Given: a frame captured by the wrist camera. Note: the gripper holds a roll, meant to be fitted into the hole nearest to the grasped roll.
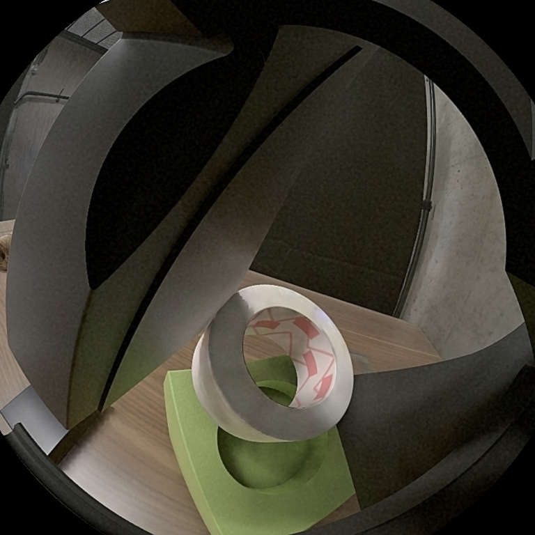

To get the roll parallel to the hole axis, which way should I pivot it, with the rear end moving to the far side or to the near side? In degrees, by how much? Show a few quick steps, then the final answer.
If it were straight, the roll would be seen about 31° from end-on
It's seen about 32° from end-on
Its rear end leans 32 - 31 = 1° to the far side, so its leading end points to the near side
=> 1° to the near side
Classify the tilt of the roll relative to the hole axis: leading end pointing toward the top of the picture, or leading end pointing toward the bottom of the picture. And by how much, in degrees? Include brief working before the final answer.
Leading end at [261, 373]
20 mm back along its center line: [283, 360]
If it were straight, that would be at [283, 360]
The difference has a component of 0.1 px toward the top of the picture
At about 2.33 px/mm, that's 0.1 / 2.33 = 0.0 mm
Its rear end leans asin(0.0 / 20) = 0° that way
=> 0°
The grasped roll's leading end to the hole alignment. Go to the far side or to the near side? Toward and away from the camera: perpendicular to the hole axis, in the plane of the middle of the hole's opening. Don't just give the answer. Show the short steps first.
Leading end at [261, 373], hole at [279, 436]
Gap along the axis ≈ 15.9 mm
Pushed straight in, it lands at [248, 381]
Its miss has a component of 14.7 px to the near side
Scale that way ≈ 1.67 px/mm
Offset = 14.7 / 1.67 = 8.8 mm
=> far side
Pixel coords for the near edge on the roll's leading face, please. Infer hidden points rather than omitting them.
[192, 381]
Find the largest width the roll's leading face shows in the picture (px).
134
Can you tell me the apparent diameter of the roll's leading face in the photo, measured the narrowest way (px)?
116
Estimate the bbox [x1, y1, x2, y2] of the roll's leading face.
[192, 314, 315, 442]
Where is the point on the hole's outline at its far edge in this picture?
[324, 418]
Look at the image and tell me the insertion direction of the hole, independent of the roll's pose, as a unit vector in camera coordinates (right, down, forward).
[-0.47, 0.64, 0.61]
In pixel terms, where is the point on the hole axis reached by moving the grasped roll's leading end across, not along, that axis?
[297, 435]
